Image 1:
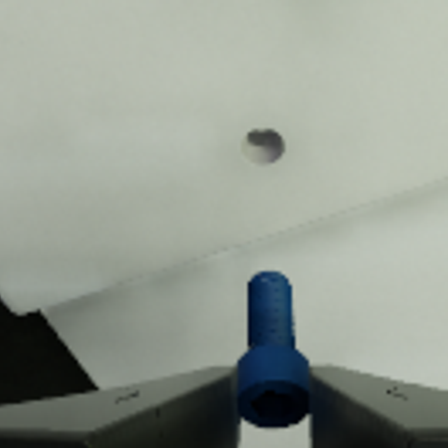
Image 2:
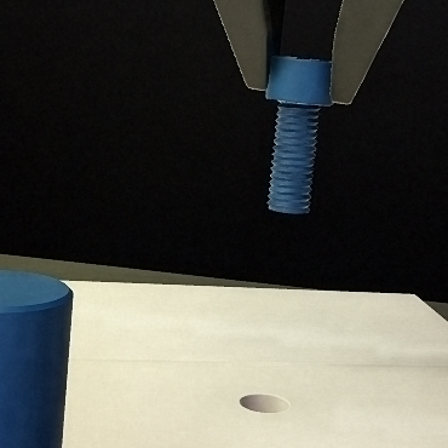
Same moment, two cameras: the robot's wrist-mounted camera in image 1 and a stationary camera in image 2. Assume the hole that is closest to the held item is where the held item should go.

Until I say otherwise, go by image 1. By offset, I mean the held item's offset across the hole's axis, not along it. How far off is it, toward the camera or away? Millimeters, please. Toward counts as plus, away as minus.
-7.9 mm
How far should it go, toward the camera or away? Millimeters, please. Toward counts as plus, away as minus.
+7.9 mm
